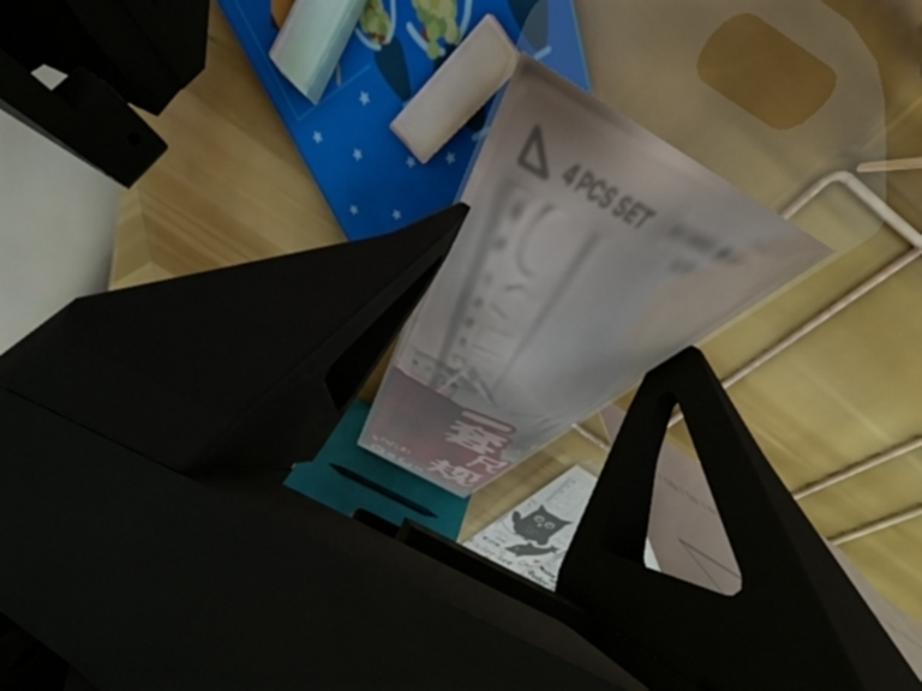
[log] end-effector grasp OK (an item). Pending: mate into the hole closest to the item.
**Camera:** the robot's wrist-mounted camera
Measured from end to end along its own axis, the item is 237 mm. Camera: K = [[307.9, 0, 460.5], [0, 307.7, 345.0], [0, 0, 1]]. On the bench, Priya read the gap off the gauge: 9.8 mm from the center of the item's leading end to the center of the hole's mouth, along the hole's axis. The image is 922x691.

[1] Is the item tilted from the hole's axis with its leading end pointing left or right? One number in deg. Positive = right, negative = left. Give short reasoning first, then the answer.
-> Leading end at [411, 471]
50 mm back along its center line: [433, 445]
If it were straight, that would be at [429, 453]
The difference has a component of 3.4 px right
At about 1.68 px/mm, that's 3.4 / 1.68 = 2.0 mm
Its back end leans asin(2.0 / 50) = 2° that way, so its leading end points left
Answer: -2

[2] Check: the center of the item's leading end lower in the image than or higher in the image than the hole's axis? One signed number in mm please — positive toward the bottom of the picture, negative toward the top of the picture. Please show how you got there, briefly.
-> Leading end at [411, 471], hole at [383, 491]
Gap along the axis ≈ 9.8 mm
Pushed straight in, it lands at [408, 474]
Its miss has a component of 18.1 px toward the top of the picture
Scale that way ≈ 1.54 px/mm
Offset = 18.1 / 1.54 = 11.8 mm
Answer: -11.8

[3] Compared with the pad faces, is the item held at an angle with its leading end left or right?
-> Right

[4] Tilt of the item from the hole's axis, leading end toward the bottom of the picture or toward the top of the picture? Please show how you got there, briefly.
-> Leading end at [411, 471]
50 mm back along its center line: [433, 445]
If it were straight, that would be at [429, 453]
The difference has a component of 7.8 px toward the top of the picture
At about 1.76 px/mm, that's 7.8 / 1.76 = 4.4 mm
Its back end leans asin(4.4 / 50) = 5° that way, so its leading end points toward the bottom of the picture
Answer: Down

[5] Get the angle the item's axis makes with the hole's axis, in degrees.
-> 6°
